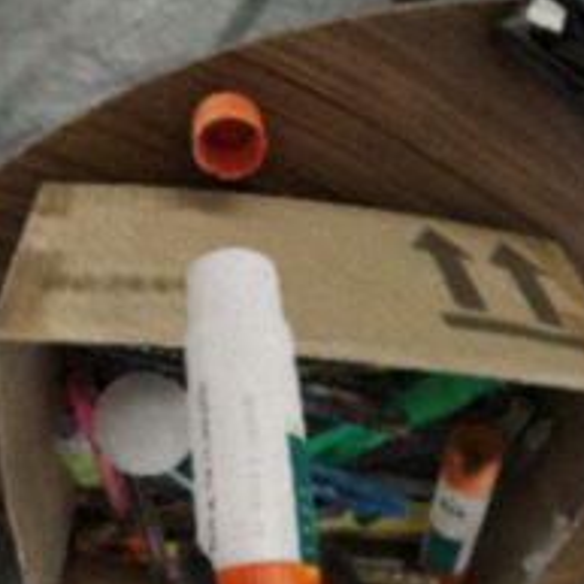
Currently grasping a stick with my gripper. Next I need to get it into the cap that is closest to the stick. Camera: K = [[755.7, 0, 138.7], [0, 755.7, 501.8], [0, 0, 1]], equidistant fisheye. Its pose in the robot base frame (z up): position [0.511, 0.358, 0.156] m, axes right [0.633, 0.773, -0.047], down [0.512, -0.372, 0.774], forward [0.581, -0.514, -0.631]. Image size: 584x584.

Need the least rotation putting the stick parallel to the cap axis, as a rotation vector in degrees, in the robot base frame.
[-9, -18, 0]
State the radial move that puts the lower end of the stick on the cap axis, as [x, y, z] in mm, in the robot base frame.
[5.5, 1.2, 0.0]
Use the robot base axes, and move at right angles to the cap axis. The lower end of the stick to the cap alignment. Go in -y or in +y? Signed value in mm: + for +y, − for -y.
1.2
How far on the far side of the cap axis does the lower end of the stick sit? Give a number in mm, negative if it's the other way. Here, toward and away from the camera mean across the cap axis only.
-4.2
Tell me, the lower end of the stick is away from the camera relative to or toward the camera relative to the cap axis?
toward
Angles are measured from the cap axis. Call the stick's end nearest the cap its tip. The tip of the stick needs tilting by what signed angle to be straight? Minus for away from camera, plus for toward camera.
-20°
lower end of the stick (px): [230, 276]
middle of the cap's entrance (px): [229, 147]
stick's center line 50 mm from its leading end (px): [249, 452]
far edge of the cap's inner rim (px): [232, 176]
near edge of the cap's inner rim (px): [226, 117]
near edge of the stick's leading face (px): [228, 249]
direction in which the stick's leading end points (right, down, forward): [-0.03, -0.94, 0.34]
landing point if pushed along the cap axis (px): [217, 137]
